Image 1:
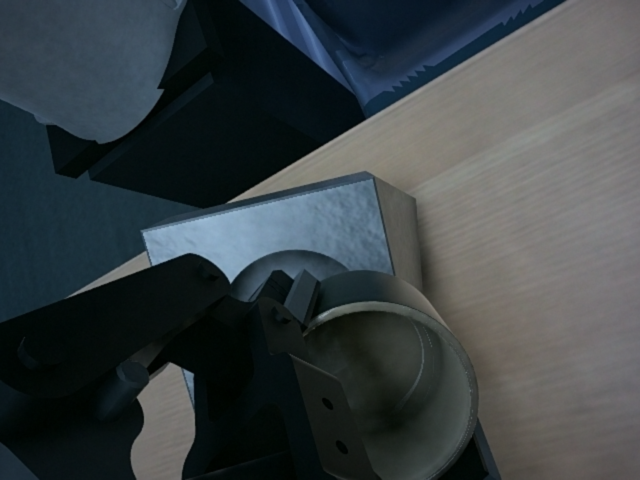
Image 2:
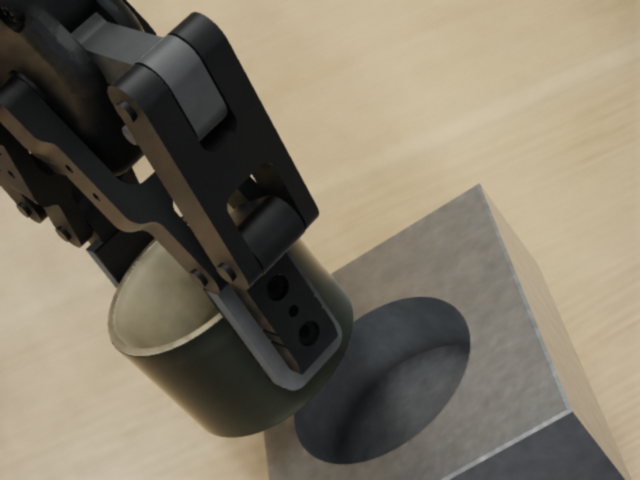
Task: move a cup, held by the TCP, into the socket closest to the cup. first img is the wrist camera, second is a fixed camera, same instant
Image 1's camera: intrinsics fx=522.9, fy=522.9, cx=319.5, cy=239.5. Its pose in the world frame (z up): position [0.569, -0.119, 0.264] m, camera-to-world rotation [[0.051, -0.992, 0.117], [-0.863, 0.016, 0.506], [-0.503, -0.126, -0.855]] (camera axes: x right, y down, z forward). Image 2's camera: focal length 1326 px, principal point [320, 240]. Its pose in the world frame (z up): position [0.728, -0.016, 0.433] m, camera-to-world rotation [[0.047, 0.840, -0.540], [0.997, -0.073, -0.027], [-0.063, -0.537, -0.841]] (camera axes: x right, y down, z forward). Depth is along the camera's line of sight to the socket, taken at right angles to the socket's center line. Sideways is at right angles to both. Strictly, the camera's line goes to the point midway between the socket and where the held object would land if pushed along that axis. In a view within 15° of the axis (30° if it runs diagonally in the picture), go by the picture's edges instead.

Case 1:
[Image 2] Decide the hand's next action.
Shift the cup 18.6 mm to the right and 13.4 mm toward the viewer. Then slide it straight in.
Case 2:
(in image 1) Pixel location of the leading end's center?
[361, 349]
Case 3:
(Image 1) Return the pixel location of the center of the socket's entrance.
[296, 325]
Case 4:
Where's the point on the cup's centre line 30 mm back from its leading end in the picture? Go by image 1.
[368, 390]
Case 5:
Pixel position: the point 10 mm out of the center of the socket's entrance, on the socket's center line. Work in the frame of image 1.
[295, 335]
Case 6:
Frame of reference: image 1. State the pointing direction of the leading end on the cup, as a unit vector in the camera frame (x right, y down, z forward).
[0.01, -0.17, 0.98]
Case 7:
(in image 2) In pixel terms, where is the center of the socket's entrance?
[379, 377]
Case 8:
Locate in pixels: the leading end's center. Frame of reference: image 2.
[272, 358]
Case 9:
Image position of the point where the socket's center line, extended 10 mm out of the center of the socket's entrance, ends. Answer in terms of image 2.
[360, 355]
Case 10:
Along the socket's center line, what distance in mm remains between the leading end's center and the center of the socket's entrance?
20.3 mm
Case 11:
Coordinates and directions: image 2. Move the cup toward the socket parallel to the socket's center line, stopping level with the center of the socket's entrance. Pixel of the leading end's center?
[312, 400]
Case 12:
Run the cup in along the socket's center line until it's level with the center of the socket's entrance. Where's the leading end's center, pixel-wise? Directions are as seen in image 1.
[358, 328]
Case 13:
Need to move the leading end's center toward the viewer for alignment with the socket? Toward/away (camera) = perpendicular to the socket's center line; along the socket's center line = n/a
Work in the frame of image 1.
yes
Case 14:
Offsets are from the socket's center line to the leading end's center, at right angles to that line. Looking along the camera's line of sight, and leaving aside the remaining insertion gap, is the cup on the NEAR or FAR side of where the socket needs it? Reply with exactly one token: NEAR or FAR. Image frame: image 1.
FAR
